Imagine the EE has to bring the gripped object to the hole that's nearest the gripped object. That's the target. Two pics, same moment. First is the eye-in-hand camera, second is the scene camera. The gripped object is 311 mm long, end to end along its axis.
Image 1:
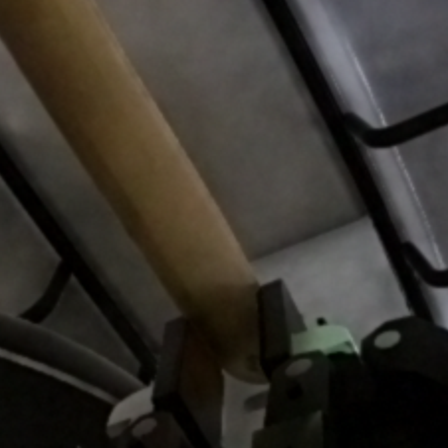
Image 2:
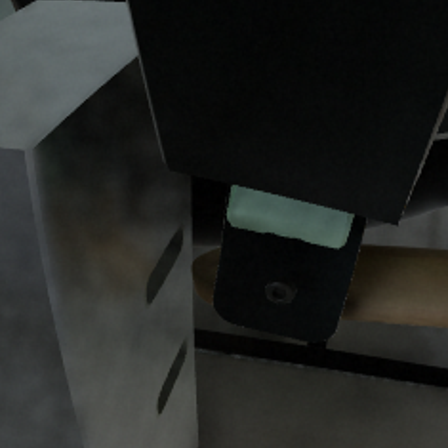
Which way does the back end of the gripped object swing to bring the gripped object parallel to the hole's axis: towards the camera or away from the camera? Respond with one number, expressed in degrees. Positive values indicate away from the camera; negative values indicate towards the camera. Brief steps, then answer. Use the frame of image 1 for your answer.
If it were straight, the gripped object would be seen about 54° from end-on
It's seen about 43° from end-on
Its back end leans 54 - 43 = 11° towards the camera, so its leading end points away from the camera
Final answer: 11
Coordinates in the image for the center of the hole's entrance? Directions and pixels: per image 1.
(278, 394)
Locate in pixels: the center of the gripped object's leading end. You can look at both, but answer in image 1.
(267, 376)
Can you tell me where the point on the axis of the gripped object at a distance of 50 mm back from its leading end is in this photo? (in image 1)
(185, 247)
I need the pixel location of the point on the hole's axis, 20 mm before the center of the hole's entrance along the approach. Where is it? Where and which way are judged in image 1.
(249, 341)
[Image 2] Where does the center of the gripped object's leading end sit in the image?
(195, 273)
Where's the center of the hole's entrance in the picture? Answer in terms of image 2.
(165, 264)
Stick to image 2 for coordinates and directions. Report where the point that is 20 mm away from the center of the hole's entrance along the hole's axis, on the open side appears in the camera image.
(261, 281)
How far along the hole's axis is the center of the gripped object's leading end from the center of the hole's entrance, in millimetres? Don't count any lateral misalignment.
6.1 mm
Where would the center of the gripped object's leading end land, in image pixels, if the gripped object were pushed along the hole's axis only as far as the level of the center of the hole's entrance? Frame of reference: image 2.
(167, 268)
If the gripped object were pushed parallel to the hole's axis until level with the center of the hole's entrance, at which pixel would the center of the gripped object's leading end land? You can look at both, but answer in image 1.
(275, 391)
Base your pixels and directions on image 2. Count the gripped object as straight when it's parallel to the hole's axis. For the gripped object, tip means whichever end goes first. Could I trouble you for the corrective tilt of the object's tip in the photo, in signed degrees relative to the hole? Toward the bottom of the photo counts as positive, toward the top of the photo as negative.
-8°
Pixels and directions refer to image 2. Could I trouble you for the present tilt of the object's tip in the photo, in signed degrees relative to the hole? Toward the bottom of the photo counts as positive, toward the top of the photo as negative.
+8°
